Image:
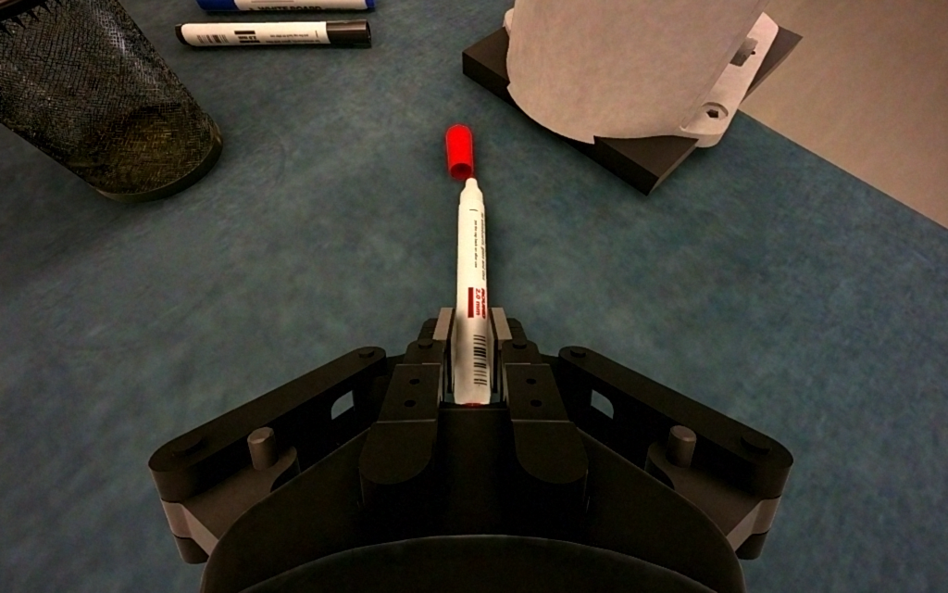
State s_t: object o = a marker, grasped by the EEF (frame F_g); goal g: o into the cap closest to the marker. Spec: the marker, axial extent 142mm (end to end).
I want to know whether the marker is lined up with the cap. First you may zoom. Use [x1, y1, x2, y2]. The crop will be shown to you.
[410, 110, 530, 230]
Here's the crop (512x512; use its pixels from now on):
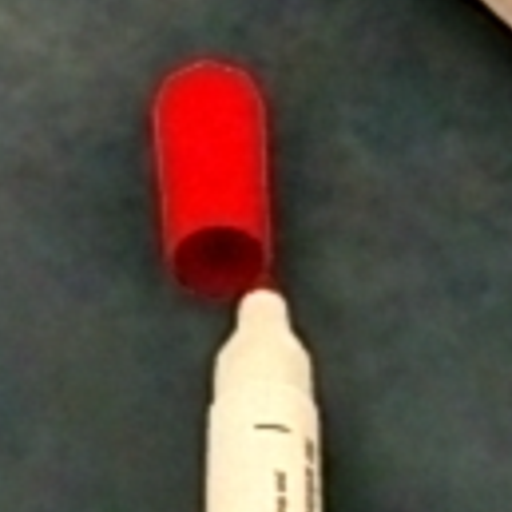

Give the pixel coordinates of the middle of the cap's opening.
(219, 261)

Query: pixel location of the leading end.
(263, 278)

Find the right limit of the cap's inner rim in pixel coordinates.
(264, 257)

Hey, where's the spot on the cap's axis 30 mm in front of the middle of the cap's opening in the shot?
(230, 423)

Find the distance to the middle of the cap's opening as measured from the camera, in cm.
23.5 cm

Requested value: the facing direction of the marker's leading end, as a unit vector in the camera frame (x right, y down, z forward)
[-0.01, -0.88, 0.47]

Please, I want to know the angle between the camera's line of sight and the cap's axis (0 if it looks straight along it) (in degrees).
46

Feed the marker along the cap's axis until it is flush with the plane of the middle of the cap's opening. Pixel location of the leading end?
(257, 218)

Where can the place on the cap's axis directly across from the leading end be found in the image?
(223, 319)

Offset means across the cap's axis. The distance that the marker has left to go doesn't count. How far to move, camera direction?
7.6 mm away from the camera.

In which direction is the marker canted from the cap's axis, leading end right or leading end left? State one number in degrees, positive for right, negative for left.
3

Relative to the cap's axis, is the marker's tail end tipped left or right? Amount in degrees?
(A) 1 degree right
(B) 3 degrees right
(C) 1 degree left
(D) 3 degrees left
D

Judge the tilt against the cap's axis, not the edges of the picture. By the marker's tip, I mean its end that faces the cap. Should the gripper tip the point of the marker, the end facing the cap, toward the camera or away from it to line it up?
Toward the camera

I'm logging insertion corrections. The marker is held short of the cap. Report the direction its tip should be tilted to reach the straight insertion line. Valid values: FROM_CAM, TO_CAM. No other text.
TO_CAM
